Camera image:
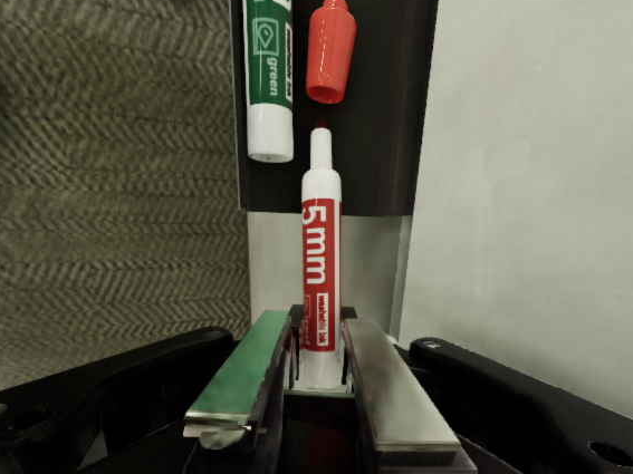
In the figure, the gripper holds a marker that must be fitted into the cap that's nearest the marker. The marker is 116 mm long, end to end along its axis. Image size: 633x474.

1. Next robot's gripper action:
Swing the marker's rear end 8° left and 10° away from the camera, pivoting on its leading end. Shift the marker 5 mm towards the camera. Then push it straight in.

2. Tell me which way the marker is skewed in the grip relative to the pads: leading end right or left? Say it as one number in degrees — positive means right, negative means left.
-3

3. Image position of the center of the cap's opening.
(324, 95)

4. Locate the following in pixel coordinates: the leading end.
(320, 120)

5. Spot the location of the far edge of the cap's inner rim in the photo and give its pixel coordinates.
(323, 102)

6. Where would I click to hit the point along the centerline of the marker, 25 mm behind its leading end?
(321, 180)

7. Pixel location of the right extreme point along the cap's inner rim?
(340, 98)

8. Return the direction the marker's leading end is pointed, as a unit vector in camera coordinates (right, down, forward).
[-0.01, -1.00, -0.09]

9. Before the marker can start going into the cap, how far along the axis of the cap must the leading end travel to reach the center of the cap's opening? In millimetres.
8 mm

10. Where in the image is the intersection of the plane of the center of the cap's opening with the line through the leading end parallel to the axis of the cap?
(323, 100)
